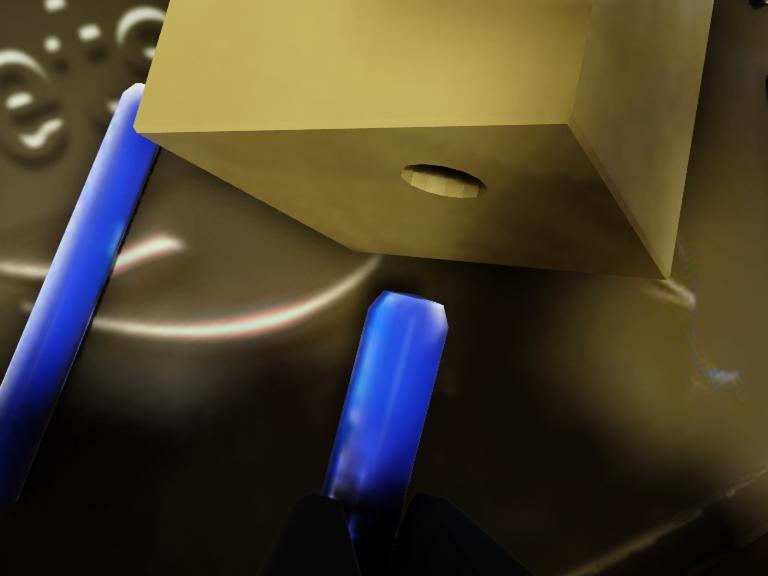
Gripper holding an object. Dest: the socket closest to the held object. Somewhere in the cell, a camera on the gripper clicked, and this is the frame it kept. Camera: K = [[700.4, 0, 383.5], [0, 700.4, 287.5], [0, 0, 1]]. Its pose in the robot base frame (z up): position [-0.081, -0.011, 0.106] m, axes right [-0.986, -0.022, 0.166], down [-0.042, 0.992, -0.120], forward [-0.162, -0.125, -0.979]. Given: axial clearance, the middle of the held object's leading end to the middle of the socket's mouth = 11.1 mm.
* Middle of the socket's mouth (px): [443, 181]
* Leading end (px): [414, 294]
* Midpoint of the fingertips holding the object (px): [353, 557]
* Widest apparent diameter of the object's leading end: 76 px
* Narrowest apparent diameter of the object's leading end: 1 px
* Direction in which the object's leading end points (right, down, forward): [0.24, -0.97, 0.00]
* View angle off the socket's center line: 72°
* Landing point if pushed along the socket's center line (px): [441, 170]

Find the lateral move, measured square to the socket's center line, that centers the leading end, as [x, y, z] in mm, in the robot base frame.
[-0.9, 0.2, -2.8]

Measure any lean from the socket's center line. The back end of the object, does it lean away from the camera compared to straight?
Yes

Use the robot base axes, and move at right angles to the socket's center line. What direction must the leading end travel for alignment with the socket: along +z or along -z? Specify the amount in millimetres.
2.8 mm -z

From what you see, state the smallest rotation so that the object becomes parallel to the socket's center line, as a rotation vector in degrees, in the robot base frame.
[9, -2, 0]

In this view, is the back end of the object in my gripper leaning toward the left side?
Yes

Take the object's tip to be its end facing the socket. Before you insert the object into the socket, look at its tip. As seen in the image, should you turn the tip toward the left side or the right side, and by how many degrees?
The left side, 2 degrees

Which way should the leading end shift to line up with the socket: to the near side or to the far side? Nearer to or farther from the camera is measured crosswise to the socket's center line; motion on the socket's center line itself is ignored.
Far side

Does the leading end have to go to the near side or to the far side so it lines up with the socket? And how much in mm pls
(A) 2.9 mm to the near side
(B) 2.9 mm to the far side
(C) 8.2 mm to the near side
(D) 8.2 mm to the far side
B
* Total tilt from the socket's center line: 9°
